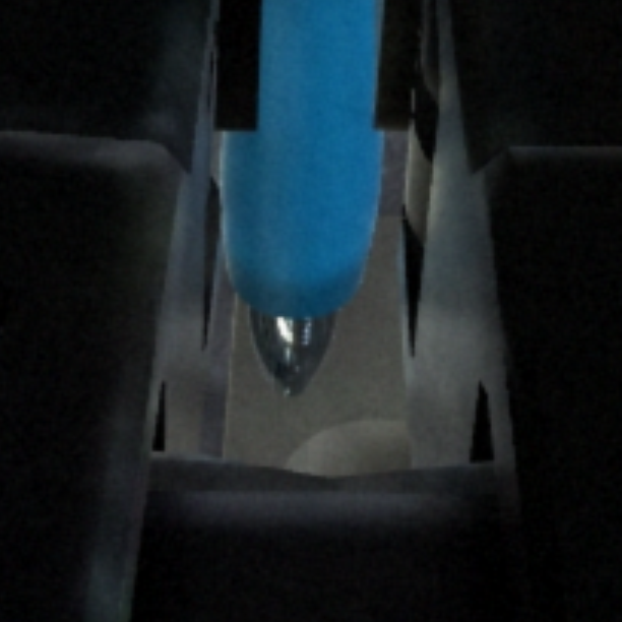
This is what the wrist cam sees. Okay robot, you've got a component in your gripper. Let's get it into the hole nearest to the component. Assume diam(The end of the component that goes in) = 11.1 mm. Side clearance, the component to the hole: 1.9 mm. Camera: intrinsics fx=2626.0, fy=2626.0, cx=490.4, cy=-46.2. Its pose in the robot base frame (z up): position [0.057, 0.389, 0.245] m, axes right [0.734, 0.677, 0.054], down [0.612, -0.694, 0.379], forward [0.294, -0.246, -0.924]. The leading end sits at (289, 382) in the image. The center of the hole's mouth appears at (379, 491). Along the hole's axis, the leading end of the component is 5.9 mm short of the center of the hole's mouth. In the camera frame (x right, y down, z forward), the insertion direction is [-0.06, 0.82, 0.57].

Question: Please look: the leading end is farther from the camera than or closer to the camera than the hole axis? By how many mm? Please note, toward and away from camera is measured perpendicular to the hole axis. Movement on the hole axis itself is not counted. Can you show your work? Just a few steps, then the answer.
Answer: Leading end at (289, 382), hole at (379, 491)
Gap along the axis ≈ 5.9 mm
Pushed straight in, it lands at (288, 438)
Its miss has a component of 49.7 px farther from the camera
Scale that way ≈ 9.77 px/mm
Offset = 49.7 / 9.77 = 5.1 mm
=> farther, 5.1 mm
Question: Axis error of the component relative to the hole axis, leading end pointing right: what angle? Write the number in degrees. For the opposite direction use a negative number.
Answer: -1
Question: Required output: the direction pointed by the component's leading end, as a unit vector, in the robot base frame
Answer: [0.60, -0.74, -0.31]
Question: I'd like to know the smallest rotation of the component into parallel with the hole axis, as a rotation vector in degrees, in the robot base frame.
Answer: [-4, -4, 1]
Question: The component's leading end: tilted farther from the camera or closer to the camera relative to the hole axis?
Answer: farther
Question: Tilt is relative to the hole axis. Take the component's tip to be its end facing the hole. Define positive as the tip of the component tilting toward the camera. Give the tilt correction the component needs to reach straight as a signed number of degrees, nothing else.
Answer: 5
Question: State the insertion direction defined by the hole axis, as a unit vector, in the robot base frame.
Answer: [0.62, -0.75, -0.22]
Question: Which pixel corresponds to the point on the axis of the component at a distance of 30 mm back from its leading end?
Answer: (303, 87)
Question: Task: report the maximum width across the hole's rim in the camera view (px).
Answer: 202 px
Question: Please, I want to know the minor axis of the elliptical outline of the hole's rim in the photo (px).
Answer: 149 px
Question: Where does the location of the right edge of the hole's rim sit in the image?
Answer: (480, 494)
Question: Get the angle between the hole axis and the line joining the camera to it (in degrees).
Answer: 44 degrees
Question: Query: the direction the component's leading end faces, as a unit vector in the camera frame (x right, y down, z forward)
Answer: [-0.08, 0.76, 0.64]
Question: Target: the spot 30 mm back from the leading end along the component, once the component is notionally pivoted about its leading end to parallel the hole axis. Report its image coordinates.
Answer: (298, 59)
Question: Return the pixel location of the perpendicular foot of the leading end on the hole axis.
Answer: (383, 434)
